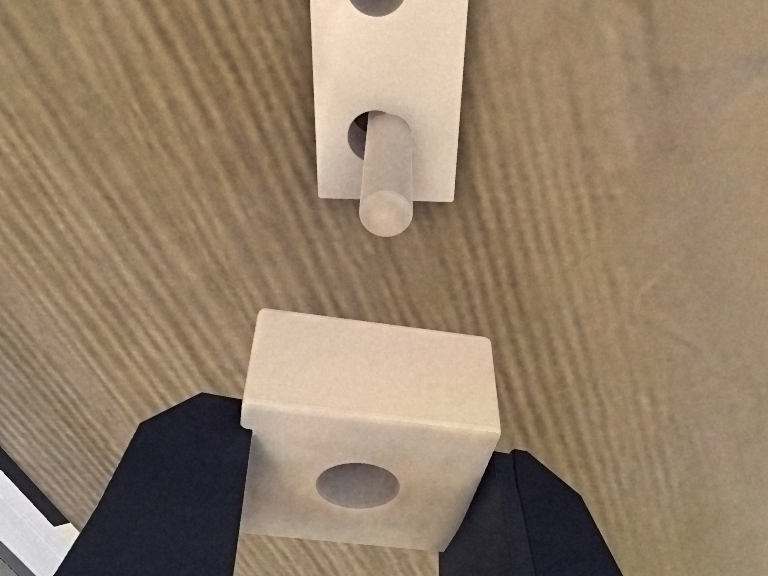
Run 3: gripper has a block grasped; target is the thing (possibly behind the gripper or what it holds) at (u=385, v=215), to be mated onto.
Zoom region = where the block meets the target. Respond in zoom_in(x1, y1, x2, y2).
zoom_in(150, 80, 590, 520)
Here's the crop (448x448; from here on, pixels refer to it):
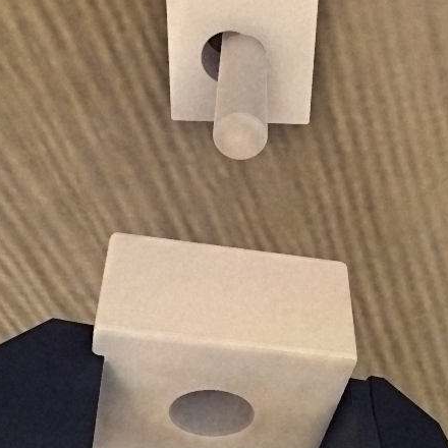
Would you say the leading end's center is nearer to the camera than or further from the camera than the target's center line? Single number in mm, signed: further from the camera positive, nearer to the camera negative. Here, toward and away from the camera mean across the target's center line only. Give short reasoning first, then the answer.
Leading end at (214, 317), target at (240, 138)
Gap along the axis ≈ 35.9 mm
Pushed straight on, it lands at (223, 177)
Its miss has a component of 39.6 px further from the camera
Scale that way ≈ 5.09 px/mm
Offset = 39.6 / 5.09 = 7.8 mm
Answer: 7.8
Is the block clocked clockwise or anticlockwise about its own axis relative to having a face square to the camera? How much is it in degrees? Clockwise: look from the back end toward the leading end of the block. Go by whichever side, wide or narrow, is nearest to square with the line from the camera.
clockwise, 7 degrees
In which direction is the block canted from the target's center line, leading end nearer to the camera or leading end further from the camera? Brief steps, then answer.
Leading end at (214, 317)
10 mm back along its center line: (211, 379)
If it were straight, that would be at (211, 370)
The difference has a component of 9.6 px further from the camera
At about 5.65 px/mm, that's 9.6 / 5.65 = 1.7 mm
Its back end leans asin(1.7 / 10) = 10° that way, so its leading end points nearer to the camera
Answer: nearer
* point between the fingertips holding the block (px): (209, 399)
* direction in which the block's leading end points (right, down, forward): [0.01, -0.70, 0.72]
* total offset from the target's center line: 8.2 mm
